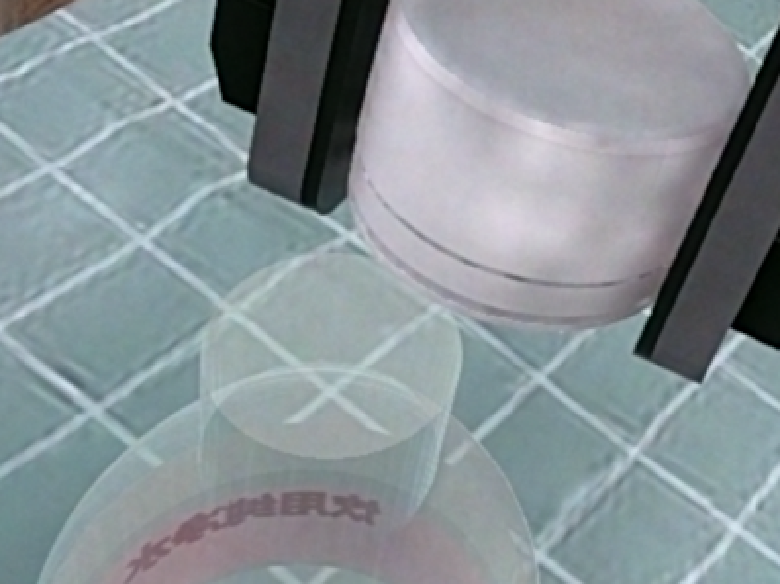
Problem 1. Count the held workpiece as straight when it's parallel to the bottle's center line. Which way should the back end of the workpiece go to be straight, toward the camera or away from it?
Toward the camera, by 9°.
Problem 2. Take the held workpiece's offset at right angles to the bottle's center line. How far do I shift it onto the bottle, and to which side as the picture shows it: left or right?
15 mm to the left
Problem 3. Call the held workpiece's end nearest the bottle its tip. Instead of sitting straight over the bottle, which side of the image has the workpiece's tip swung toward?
Left
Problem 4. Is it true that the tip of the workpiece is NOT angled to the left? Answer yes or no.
no
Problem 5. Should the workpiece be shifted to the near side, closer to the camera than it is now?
No
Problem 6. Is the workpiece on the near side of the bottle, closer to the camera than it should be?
Yes
